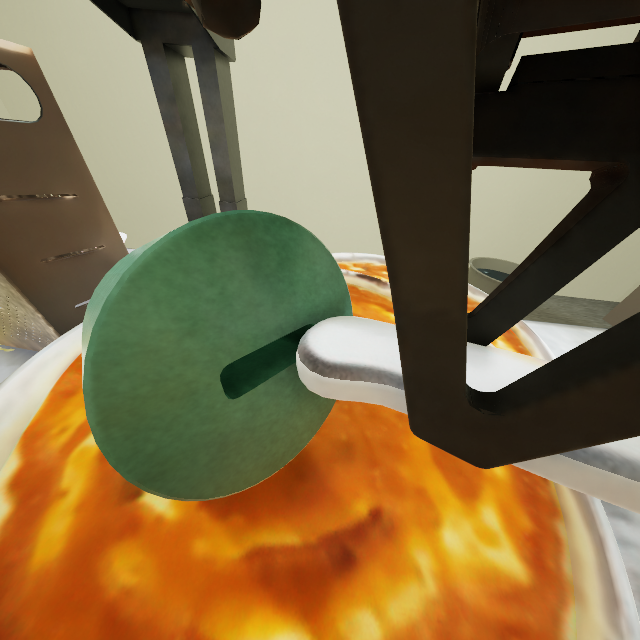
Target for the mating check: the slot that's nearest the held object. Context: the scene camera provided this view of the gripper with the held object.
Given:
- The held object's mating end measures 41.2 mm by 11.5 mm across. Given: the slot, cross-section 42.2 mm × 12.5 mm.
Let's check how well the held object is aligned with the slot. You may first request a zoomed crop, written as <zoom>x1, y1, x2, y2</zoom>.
<zoom>190, 240, 470, 520</zoom>
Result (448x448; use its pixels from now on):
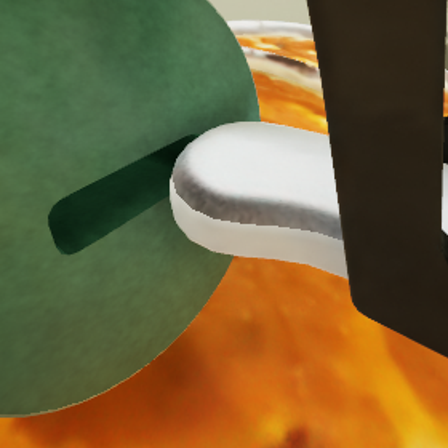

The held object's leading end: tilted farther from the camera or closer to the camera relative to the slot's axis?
closer

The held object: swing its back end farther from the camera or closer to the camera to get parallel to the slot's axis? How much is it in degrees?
closer, 16 degrees

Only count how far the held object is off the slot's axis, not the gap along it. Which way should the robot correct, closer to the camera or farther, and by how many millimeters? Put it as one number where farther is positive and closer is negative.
-9.0 mm

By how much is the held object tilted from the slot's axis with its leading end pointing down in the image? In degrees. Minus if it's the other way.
-2

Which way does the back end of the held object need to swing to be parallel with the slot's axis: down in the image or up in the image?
up

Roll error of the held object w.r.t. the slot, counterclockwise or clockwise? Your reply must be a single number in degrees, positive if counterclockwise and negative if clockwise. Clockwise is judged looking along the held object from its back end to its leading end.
1

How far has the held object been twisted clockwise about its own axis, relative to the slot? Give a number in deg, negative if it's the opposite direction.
-1

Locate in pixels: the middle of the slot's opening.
(142, 185)

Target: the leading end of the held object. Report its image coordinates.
(190, 154)

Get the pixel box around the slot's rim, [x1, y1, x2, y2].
[48, 133, 206, 255]

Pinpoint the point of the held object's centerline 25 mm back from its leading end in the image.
(289, 188)

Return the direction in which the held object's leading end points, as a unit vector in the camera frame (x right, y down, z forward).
[-0.86, -0.25, 0.45]

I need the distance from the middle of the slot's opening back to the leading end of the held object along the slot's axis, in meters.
0.0027 m

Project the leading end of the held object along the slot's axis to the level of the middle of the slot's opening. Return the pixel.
(182, 152)
